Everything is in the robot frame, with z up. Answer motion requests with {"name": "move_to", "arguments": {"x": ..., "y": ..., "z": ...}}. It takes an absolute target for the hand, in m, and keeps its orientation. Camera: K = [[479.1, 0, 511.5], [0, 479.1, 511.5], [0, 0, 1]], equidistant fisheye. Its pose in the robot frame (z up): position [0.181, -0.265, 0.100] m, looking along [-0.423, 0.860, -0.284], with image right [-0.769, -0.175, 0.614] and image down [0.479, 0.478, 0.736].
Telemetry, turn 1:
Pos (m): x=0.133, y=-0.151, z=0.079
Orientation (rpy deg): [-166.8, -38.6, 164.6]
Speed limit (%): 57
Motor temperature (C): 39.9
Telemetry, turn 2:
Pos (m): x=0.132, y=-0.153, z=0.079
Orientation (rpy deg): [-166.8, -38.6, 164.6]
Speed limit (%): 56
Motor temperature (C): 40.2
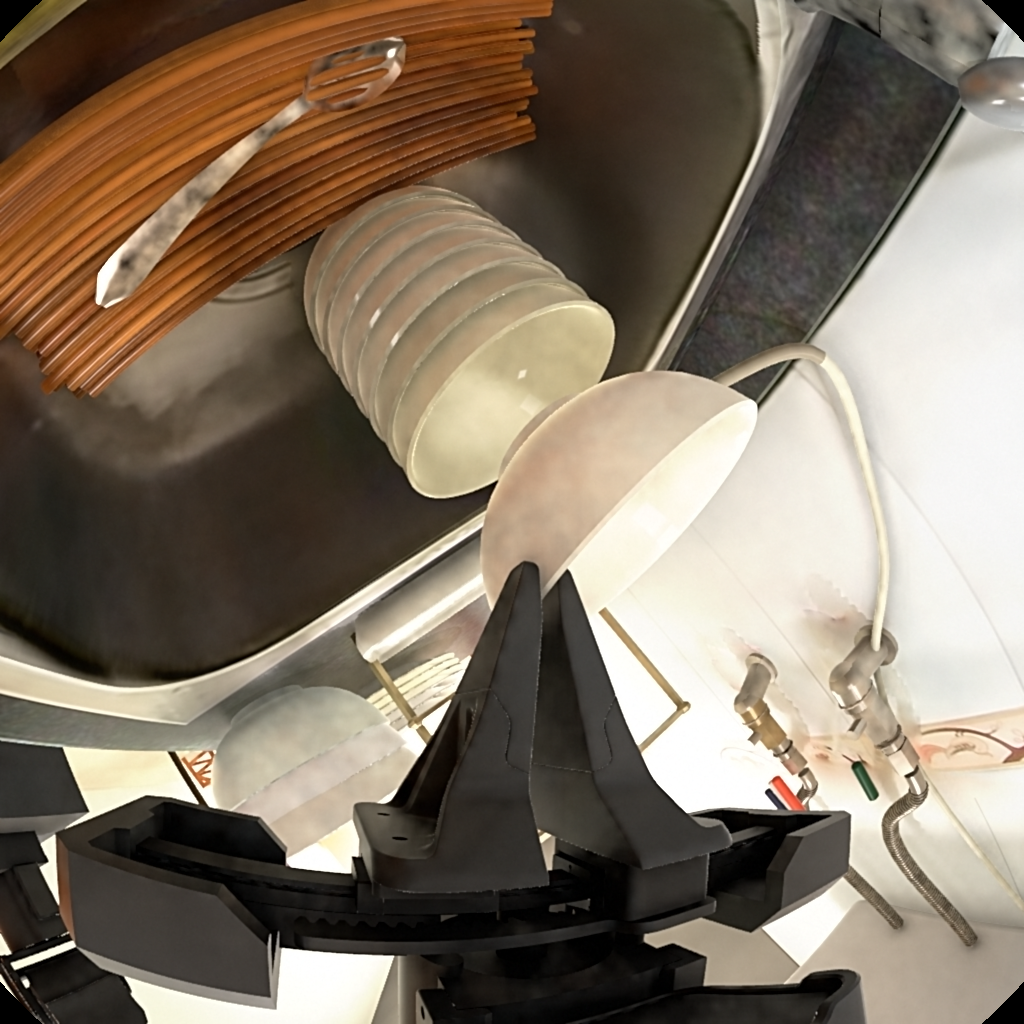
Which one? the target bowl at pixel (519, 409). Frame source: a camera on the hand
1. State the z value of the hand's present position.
0.079 m

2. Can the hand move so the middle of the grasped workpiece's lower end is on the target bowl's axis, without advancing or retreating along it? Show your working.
Now at x=0.132, y=-0.153, z=0.079
Move by x=-0.015, y=0.019, z=0.000
x: 0.132 - 0.015 = 0.117
y: -0.153 + 0.019 = -0.134
z: 0.079 + 0.000 = 0.079
=> {"name": "move_to", "arguments": {"x": 0.117, "y": -0.134, "z": 0.079}}
